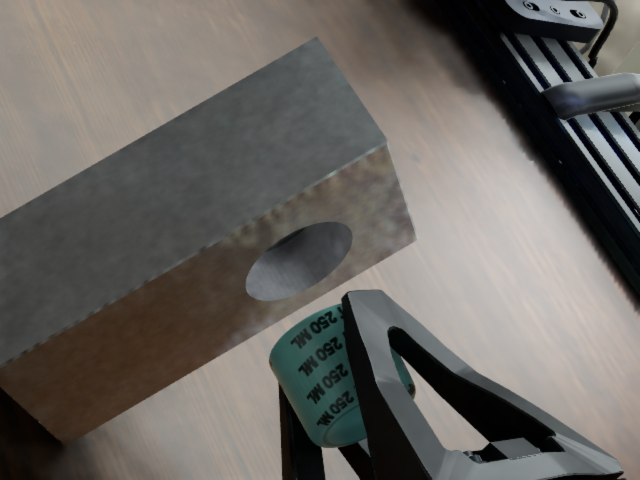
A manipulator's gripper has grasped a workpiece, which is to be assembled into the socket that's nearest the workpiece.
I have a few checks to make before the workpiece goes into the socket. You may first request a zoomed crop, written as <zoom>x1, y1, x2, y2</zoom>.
<zoom>190, 200, 470, 480</zoom>
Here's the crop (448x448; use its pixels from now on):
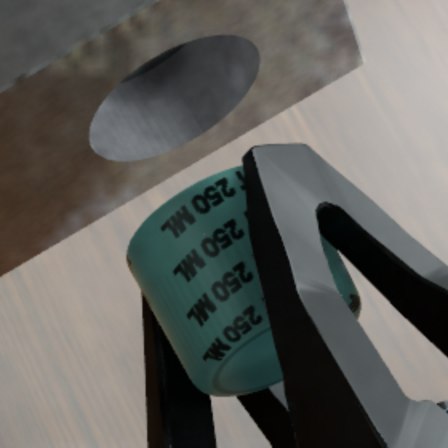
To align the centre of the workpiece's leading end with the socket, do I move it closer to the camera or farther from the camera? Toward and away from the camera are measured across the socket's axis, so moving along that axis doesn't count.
Closer
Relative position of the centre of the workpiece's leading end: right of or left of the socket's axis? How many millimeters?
5.2 mm left
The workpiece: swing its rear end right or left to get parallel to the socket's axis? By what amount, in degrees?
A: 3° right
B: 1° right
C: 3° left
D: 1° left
A
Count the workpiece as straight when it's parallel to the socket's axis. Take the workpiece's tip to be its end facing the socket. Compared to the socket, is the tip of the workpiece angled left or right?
Right.
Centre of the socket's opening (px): (175, 99)
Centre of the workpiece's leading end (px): (210, 214)
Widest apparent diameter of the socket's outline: 193 px
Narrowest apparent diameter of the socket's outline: 90 px
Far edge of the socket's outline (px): (197, 136)
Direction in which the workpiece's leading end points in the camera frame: [-0.43, -0.78, 0.45]
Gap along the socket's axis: 22.1 mm
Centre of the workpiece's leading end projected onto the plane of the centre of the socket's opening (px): (151, 117)
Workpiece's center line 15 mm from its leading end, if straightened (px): (251, 282)
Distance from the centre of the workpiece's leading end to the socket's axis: 5.4 mm
